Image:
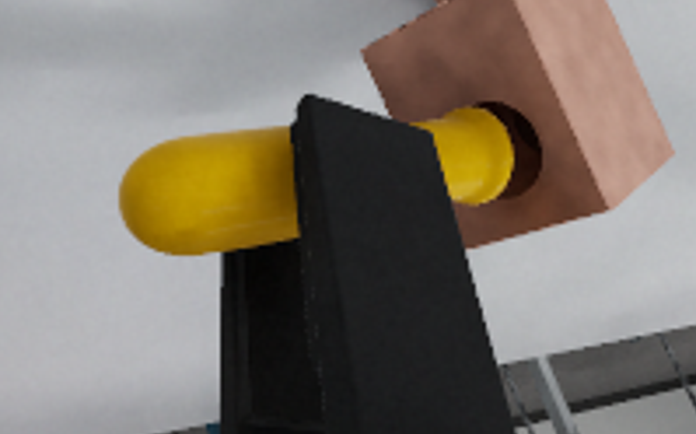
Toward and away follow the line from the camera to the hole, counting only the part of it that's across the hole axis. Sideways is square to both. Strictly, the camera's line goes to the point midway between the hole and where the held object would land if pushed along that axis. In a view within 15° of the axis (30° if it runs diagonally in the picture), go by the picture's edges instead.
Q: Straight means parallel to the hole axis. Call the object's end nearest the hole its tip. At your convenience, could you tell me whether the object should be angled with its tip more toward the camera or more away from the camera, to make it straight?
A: Away
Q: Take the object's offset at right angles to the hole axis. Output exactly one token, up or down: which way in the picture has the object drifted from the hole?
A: up
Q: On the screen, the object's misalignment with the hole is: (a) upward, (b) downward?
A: (a) upward
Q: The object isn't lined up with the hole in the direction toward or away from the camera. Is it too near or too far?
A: Too far
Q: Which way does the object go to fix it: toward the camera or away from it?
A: Toward the camera, 2.0 mm.
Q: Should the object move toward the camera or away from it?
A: toward
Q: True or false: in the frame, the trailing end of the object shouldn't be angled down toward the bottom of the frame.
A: False
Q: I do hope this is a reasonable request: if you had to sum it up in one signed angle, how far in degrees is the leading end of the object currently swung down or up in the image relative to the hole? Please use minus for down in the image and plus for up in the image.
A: -14°
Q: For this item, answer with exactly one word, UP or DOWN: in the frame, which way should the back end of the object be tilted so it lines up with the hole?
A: DOWN
